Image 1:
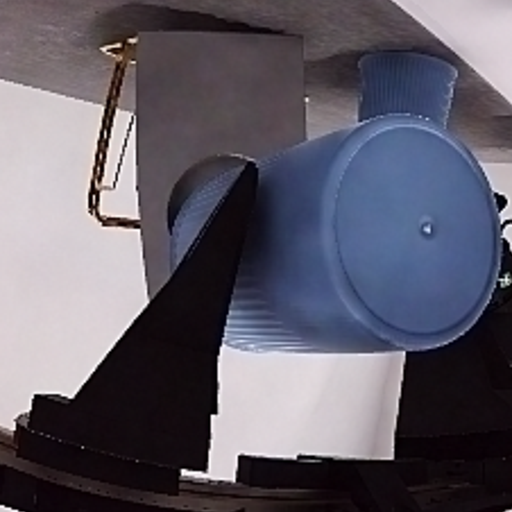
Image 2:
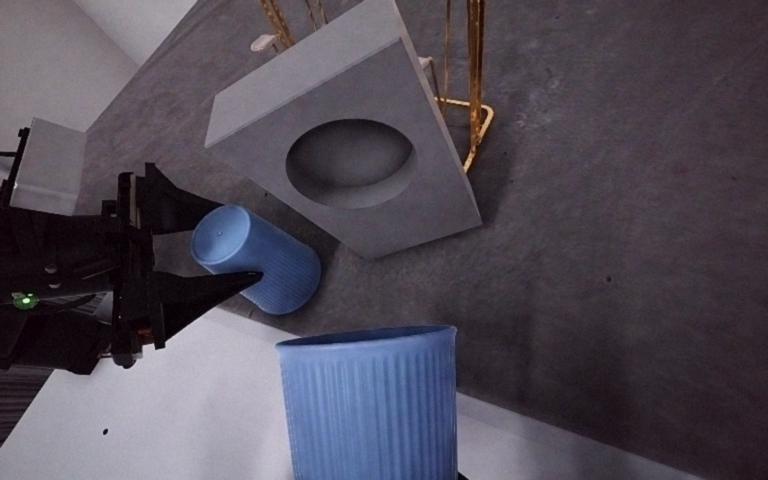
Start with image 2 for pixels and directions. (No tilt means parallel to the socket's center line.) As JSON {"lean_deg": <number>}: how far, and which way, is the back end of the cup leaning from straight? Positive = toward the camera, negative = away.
{"lean_deg": -16}

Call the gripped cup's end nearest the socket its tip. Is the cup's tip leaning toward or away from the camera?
It's leaning toward the camera.

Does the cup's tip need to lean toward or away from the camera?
It needs to lean away from the camera.

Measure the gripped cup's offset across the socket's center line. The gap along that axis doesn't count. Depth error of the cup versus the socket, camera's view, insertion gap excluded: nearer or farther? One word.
nearer

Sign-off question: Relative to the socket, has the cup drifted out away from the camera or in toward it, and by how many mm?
In toward the camera, 8.7 mm

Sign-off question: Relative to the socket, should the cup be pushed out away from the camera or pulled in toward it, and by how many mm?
Out away from the camera, 8.7 mm
